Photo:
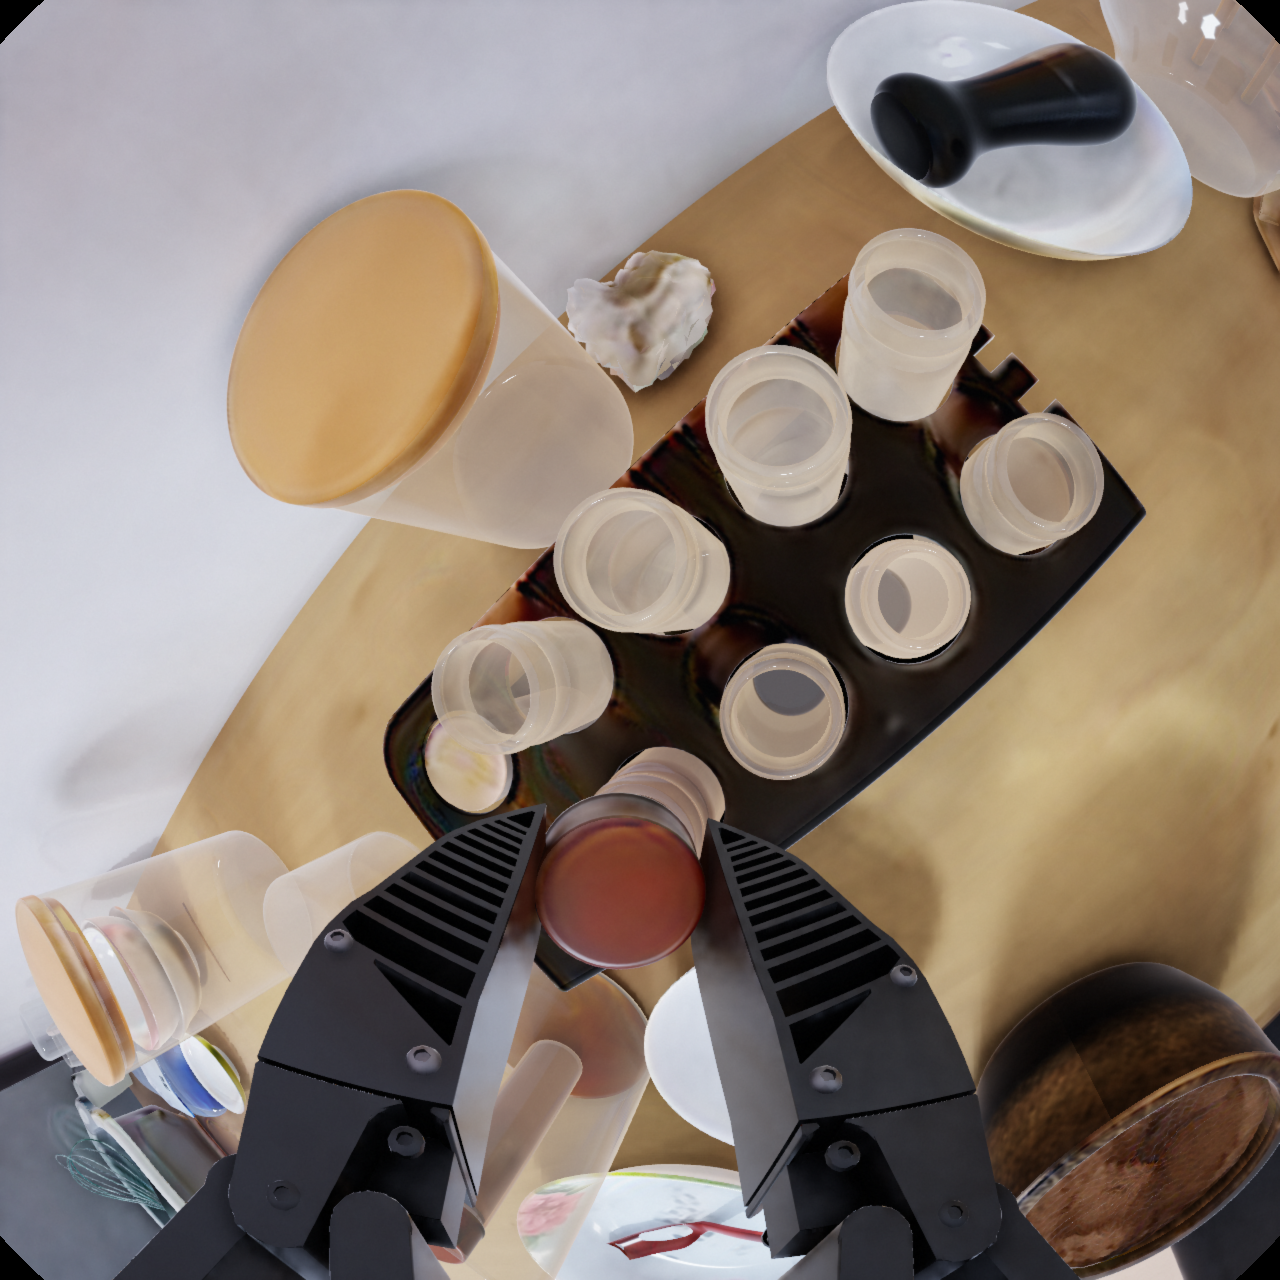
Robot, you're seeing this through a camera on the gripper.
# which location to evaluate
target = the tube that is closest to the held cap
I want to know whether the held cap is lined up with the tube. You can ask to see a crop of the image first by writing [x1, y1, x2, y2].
[470, 730, 740, 1000]
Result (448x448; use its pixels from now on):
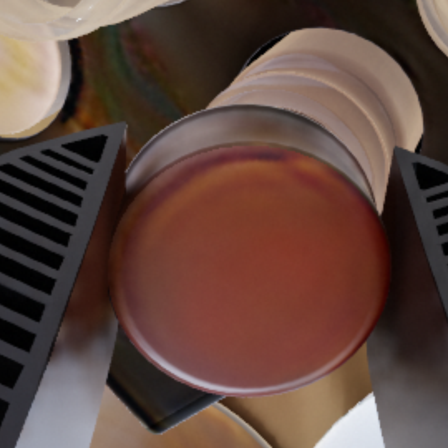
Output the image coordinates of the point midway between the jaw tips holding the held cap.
x=250, y=232
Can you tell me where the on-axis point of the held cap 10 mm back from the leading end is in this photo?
x=248, y=261
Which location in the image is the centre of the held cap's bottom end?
x=245, y=228
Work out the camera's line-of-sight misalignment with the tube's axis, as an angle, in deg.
27
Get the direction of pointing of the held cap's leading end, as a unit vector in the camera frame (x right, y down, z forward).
[-0.07, 0.01, 1.00]
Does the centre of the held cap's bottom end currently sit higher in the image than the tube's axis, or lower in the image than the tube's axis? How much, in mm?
0 mm
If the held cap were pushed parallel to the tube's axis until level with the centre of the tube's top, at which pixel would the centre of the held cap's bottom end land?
x=275, y=190
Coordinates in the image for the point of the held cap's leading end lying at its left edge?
x=112, y=226
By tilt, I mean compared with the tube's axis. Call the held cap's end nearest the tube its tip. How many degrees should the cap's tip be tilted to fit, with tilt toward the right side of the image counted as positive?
19°
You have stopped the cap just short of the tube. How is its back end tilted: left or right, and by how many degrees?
Right, 19°
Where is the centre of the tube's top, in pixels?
x=274, y=187
